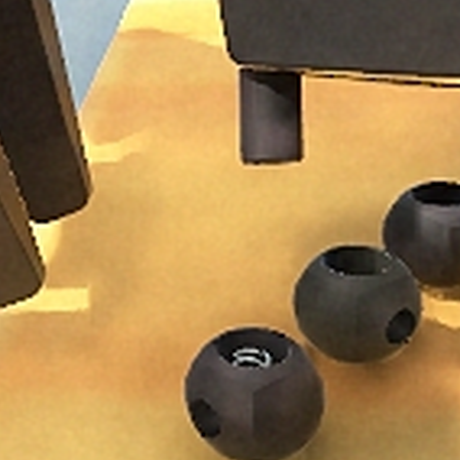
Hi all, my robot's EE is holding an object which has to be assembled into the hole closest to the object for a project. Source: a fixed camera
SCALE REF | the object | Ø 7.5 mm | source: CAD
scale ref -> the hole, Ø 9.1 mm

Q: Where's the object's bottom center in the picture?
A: [272, 163]
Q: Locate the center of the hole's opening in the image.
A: [252, 347]
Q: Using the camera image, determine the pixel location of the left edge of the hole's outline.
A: [216, 346]
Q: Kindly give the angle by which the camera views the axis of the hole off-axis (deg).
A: 59
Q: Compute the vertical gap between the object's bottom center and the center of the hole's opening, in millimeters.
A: 22.5
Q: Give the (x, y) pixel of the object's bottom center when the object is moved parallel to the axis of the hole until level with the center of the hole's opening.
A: [274, 316]
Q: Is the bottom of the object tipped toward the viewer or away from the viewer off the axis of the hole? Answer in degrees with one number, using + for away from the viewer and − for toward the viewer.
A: -25
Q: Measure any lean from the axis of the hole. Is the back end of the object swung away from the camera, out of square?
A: Yes
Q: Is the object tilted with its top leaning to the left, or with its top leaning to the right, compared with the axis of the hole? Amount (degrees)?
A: 1 deg left
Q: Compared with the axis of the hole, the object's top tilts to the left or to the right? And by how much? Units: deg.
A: 1 deg left
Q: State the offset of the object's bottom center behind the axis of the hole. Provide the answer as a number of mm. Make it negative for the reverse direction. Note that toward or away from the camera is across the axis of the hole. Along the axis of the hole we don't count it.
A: 8.1
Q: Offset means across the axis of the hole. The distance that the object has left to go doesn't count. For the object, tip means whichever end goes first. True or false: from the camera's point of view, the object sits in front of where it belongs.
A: False
